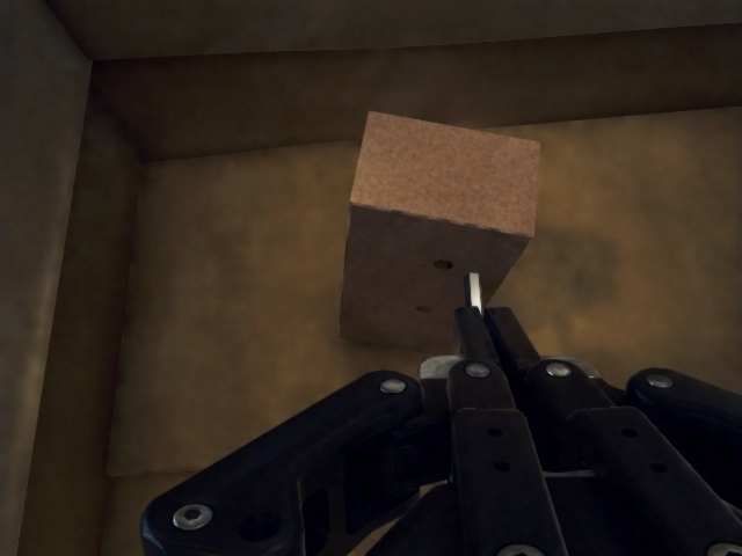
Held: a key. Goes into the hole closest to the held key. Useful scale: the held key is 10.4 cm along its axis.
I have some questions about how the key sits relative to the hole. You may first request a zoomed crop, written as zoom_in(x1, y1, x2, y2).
zoom_in(400, 220, 550, 370)
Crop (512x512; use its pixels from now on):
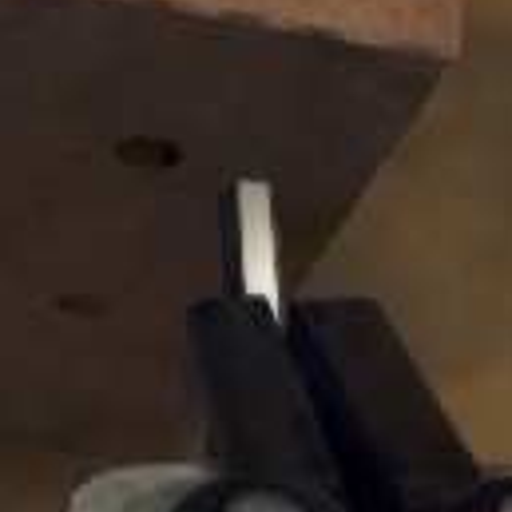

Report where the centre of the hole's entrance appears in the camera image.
(147,152)

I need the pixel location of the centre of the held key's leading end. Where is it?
(247,194)

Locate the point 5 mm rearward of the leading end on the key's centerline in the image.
(250,239)

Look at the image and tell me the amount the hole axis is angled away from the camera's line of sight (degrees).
64

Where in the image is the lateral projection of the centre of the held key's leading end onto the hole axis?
(142,195)

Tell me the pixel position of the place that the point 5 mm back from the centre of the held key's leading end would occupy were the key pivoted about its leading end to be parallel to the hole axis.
(242,244)

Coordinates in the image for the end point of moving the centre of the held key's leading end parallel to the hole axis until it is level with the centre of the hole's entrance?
(252,151)

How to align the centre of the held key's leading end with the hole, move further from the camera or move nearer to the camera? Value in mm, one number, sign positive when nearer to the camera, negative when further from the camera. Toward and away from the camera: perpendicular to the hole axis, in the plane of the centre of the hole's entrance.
-2.8

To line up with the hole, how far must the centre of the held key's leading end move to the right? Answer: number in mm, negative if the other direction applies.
-9.5

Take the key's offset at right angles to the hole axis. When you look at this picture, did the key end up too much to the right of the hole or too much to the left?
right

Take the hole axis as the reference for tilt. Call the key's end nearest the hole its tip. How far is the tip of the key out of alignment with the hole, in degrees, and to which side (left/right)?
8 degrees, left

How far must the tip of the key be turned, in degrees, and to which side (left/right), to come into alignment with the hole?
8 degrees, right

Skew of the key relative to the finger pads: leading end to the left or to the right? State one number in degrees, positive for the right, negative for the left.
3
